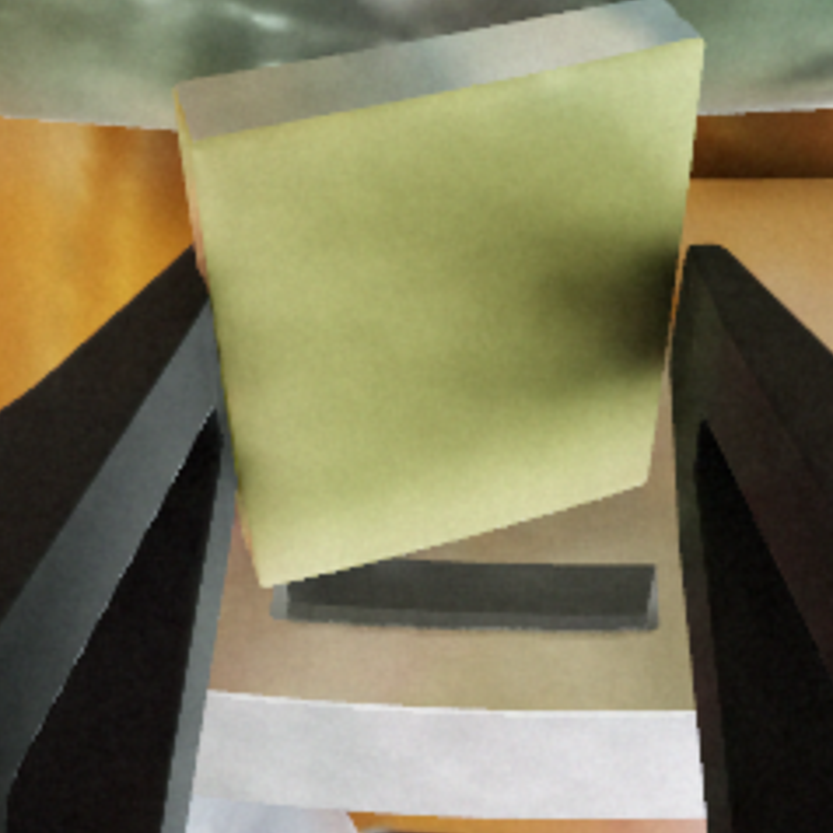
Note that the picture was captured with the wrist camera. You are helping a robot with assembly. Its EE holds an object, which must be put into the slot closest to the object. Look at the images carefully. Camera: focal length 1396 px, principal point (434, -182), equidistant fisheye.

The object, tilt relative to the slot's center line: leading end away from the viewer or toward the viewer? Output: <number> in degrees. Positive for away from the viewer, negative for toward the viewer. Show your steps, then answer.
Leading end at (448, 513)
50 mm back along its center line: (450, 73)
If it were straight, that would be at (444, 83)
The difference has a component of 10.5 px away from the viewer
At about 8.32 px/mm, that's 10.5 / 8.32 = 1.3 mm
Its back end leans asin(1.3 / 50) = 1° that way, so its leading end points toward the viewer
Final answer: -1

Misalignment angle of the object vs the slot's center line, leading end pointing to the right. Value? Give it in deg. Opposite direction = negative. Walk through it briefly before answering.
Leading end at (448, 513)
50 mm back along its center line: (450, 73)
If it were straight, that would be at (444, 83)
The difference has a component of 5.7 px to the right
At about 14.3 px/mm, that's 5.7 / 14.3 = 0.4 mm
Its back end leans asin(0.4 / 50) = 0° that way
Final answer: 0

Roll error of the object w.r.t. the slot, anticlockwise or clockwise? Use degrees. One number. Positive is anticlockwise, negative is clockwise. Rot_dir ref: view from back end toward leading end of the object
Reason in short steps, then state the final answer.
Across its leading end, its midline runs from (250, 561) to (632, 460)
Matched to the slot, that would run from (247, 500) to (651, 517)
So it's rolled about 23° anticlockwise
Final answer: 23

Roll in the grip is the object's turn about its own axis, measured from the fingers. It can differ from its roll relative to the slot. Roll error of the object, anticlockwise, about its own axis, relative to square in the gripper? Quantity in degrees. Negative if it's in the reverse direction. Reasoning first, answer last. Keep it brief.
Across its leading end, its midline runs from (250, 561) to (632, 460)
Square in the fingers, that would run from (246, 505) to (650, 512)
So it's rolled about 21° anticlockwise
Final answer: 21
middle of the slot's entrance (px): (465, 596)
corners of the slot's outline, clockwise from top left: (280, 551), (656, 564), (660, 633), (268, 619)
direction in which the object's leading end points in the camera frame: [0.00, 0.92, 0.40]
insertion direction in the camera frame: [0.01, 0.91, 0.42]
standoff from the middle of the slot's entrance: 15.7 mm
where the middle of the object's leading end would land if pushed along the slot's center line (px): (448, 602)
